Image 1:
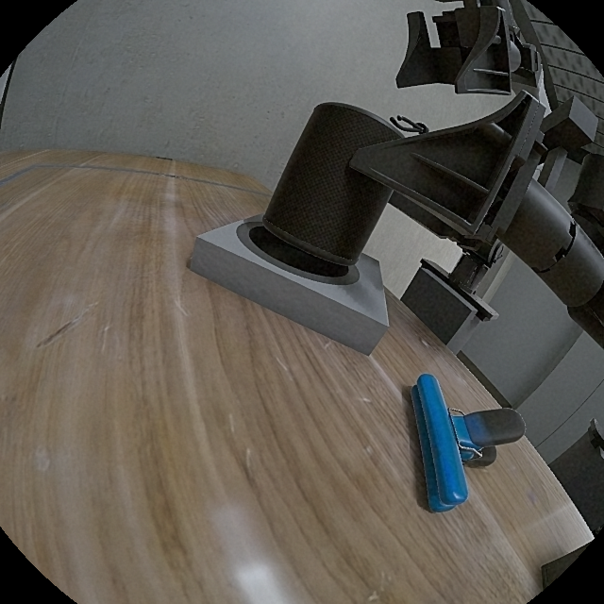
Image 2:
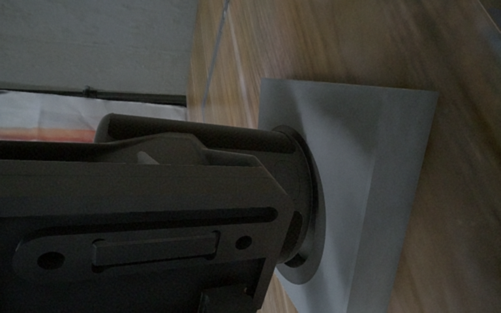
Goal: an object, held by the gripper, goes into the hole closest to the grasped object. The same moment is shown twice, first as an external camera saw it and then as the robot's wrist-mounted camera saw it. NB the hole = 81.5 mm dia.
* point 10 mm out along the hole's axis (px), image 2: (268, 203)
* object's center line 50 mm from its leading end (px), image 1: (336, 184)
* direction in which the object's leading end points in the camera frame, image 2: [0.93, 0.07, 0.37]
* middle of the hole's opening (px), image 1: (300, 248)
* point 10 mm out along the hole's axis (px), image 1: (305, 236)

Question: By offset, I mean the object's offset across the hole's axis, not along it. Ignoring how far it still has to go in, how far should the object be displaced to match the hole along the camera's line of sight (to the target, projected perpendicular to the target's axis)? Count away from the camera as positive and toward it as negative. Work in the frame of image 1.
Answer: -6.2 mm

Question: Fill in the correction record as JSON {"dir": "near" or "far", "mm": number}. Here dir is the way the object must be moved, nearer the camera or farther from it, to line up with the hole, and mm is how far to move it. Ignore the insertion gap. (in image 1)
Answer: {"dir": "near", "mm": 6.2}
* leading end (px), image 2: (278, 195)
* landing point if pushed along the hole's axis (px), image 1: (306, 248)

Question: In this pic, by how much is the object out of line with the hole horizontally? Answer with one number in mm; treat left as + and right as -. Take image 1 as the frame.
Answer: -4.2 mm

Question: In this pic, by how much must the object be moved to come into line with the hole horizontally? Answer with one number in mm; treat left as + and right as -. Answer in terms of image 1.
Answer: +4.2 mm
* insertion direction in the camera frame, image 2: [0.95, -0.04, 0.32]
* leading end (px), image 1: (308, 242)

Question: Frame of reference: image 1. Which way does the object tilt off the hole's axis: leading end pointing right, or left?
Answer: left

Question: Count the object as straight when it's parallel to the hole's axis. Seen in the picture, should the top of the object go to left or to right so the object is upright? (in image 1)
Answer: left

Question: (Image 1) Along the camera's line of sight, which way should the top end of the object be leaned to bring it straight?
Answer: Toward the camera

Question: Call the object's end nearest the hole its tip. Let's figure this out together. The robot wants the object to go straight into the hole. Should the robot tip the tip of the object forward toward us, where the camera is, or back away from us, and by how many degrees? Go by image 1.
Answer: Back away from us, 6.4 degrees.
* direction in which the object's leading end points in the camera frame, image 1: [-0.41, 0.83, 0.38]
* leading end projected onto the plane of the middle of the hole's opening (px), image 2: (285, 194)
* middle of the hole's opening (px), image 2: (282, 201)
